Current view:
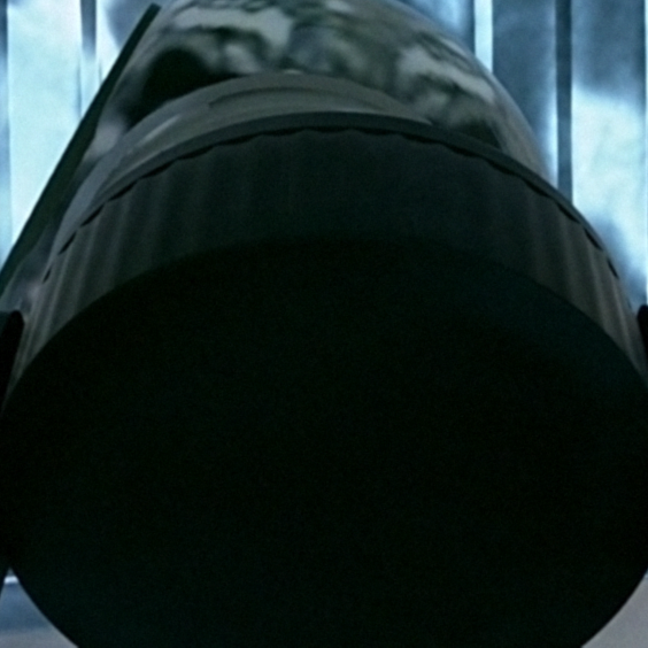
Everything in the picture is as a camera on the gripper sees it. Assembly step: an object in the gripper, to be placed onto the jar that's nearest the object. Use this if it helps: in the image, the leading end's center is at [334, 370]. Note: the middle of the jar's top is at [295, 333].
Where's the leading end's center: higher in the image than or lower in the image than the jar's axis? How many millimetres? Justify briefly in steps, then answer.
Leading end at [334, 370], jar at [295, 333]
Gap along the axis ≈ 18.9 mm
Pushed straight on, it lands at [317, 331]
Its miss has a component of 1.4 px up in the image
Scale that way ≈ 8.25 px/mm
Offset = 1.4 / 8.25 = 0.2 mm
Answer: 0.2 mm higher
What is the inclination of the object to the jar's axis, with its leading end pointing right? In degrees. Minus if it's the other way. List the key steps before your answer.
Leading end at [334, 370]
10 mm back along its center line: [332, 438]
If it were straight, that would be at [345, 396]
The difference has a component of 11.4 px left
At about 10.14 px/mm, that's 11.4 / 10.14 = 1.1 mm
Its tail end leans asin(1.1 / 10) = 6° that way, so its leading end points right
Answer: 6
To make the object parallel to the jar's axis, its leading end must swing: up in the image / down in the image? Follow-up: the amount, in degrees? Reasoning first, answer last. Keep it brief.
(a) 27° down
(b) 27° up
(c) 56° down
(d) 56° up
Leading end at [334, 370]
10 mm back along its center line: [332, 438]
If it were straight, that would be at [345, 396]
The difference has a component of 45.6 px down in the image
At about 10.1 px/mm, that's 45.6 / 10.1 = 4.5 mm
Its tail end leans asin(4.5 / 10) = 27° that way, so its leading end points up in the image
Answer: a
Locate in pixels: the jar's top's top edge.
[295, 103]
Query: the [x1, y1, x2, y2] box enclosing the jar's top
[62, 104, 518, 560]
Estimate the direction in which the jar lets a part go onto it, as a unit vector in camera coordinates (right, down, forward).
[-0.15, -0.03, 0.99]
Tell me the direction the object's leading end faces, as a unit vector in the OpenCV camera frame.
[-0.03, -0.48, 0.88]
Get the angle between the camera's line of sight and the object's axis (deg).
41
